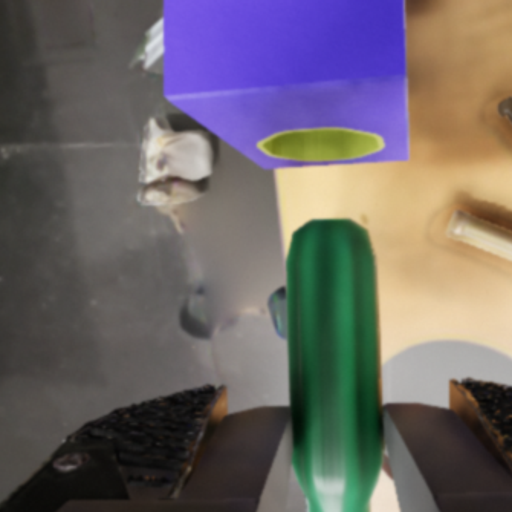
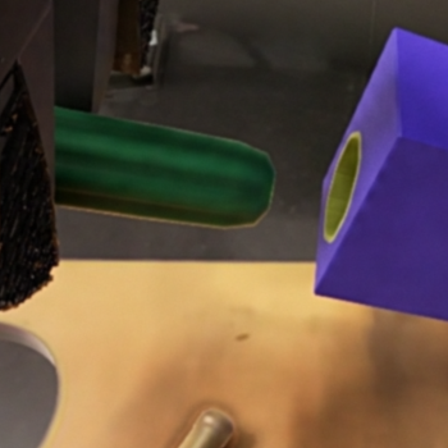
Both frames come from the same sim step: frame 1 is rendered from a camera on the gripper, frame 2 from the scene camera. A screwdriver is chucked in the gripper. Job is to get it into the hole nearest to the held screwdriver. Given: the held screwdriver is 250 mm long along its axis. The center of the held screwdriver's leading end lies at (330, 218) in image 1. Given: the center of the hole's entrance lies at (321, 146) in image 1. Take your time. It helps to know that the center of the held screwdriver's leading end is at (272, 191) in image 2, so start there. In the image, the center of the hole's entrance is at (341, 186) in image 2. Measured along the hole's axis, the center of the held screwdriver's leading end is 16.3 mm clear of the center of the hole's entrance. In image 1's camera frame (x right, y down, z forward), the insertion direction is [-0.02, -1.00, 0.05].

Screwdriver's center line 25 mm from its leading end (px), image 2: (172, 174)
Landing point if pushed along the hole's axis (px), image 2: (332, 205)
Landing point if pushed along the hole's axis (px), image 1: (328, 154)
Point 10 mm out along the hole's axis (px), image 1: (322, 188)
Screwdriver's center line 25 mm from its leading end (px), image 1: (333, 317)
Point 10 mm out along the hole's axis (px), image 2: (304, 176)

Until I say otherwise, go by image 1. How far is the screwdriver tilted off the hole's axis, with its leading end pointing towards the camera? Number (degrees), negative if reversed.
8

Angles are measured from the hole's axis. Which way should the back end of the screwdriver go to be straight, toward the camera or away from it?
Toward the camera, by 8°.
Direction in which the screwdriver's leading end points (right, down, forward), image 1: [-0.03, -1.00, -0.08]

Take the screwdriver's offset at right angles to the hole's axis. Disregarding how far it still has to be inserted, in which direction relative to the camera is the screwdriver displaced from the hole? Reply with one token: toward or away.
away

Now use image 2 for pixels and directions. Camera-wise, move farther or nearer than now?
Nearer

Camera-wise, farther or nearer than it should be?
Farther
